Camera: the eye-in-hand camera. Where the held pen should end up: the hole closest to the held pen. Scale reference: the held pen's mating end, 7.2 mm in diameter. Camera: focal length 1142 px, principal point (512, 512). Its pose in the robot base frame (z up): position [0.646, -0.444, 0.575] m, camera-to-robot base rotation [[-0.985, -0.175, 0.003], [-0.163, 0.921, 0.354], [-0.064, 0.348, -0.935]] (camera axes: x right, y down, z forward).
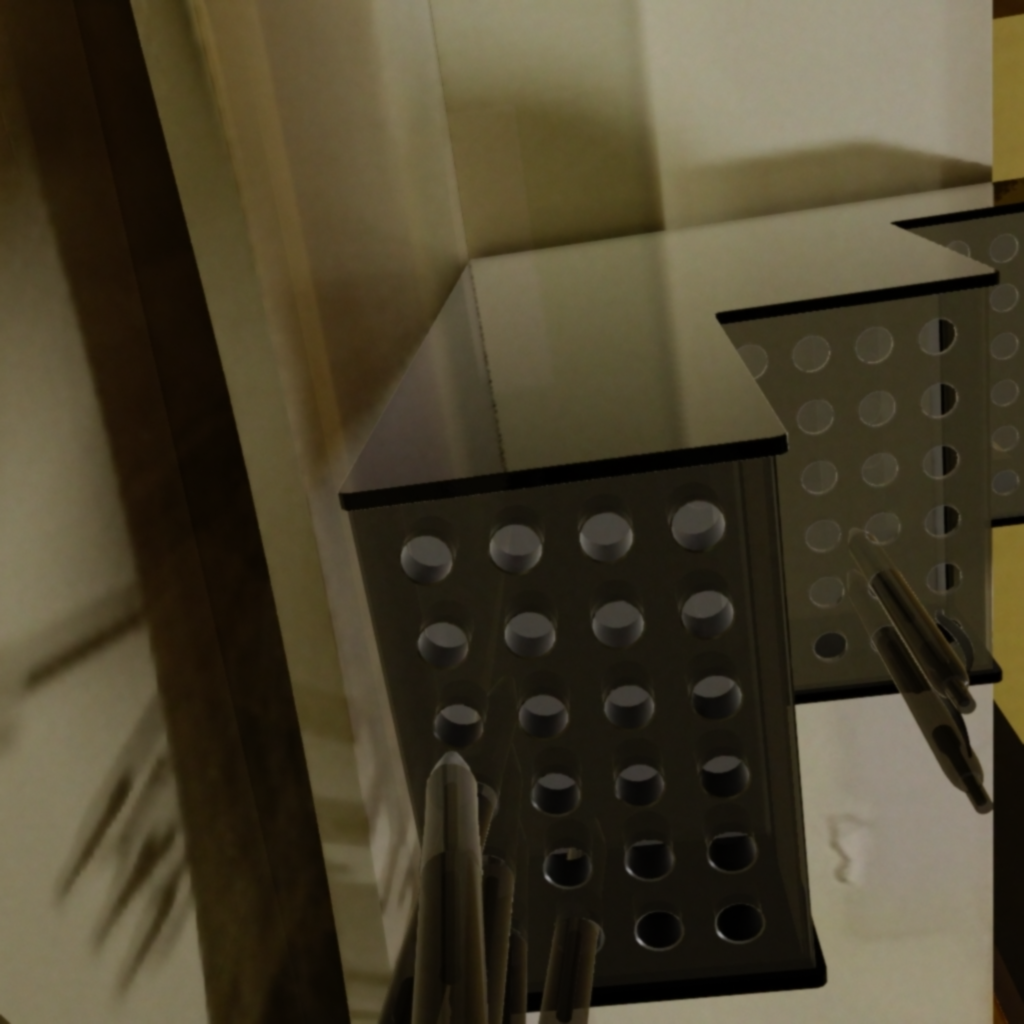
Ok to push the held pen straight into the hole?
Not yet. Swing the held pen's tail end 4° left and 12° farther from the camera, pivoting on its leading end. Move the held pen 3.0 mm closer to the camera. Then slide it straight in.
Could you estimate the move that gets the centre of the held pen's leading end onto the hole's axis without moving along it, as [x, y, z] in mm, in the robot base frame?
[-0.3, -3.0, 0.0]
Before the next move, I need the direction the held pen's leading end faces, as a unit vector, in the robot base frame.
[0.08, 0.20, -0.98]
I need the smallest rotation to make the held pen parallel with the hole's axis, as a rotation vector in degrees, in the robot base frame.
[-12, 5, 0]
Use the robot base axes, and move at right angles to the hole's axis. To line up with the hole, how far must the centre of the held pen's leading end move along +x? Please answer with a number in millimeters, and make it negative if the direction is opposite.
-0.3
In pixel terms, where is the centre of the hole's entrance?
(458, 726)
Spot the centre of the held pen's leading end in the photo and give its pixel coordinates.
(451, 757)
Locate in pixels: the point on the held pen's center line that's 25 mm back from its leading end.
(451, 805)
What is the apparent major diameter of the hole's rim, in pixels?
48
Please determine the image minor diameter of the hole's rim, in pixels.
42
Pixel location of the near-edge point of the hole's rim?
(463, 705)
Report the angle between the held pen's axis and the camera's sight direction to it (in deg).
22
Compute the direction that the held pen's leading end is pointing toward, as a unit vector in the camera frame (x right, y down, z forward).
[-0.05, -0.17, 0.98]
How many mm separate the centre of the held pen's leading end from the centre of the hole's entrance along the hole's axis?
8.1 mm
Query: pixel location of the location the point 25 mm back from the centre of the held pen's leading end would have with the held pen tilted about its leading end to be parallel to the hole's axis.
(437, 826)
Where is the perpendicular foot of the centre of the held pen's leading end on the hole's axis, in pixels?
(454, 746)
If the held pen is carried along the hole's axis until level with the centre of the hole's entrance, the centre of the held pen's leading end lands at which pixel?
(455, 737)
